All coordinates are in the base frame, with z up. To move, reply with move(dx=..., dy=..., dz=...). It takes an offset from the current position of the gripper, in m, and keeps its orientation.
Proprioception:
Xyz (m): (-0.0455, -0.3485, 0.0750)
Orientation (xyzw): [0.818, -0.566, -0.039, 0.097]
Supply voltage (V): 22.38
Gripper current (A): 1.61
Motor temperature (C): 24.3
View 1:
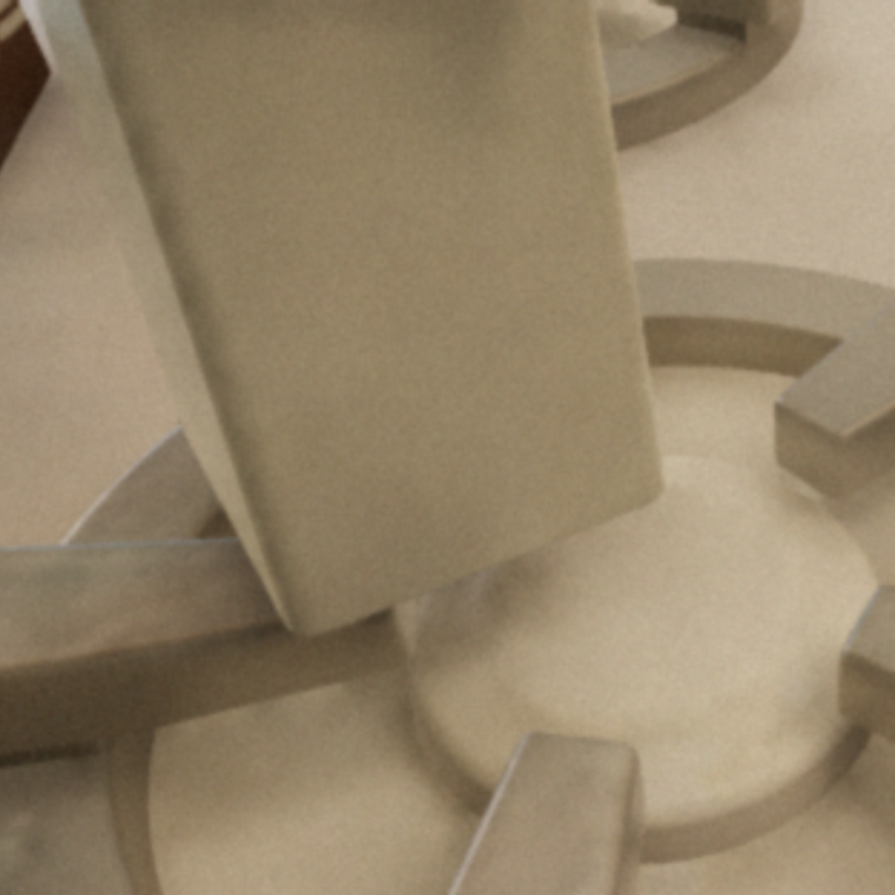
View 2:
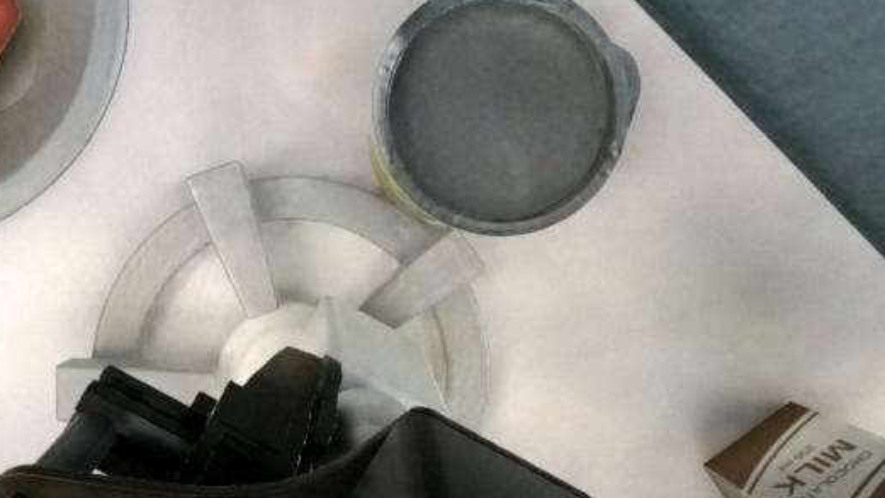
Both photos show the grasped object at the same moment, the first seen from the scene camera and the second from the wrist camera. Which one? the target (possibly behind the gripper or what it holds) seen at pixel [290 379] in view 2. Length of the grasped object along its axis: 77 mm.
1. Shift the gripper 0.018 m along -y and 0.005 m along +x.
move(dx=0.0050, dy=-0.0180, dz=0.0000)
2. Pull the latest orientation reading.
[0.818, -0.566, -0.039, 0.097]
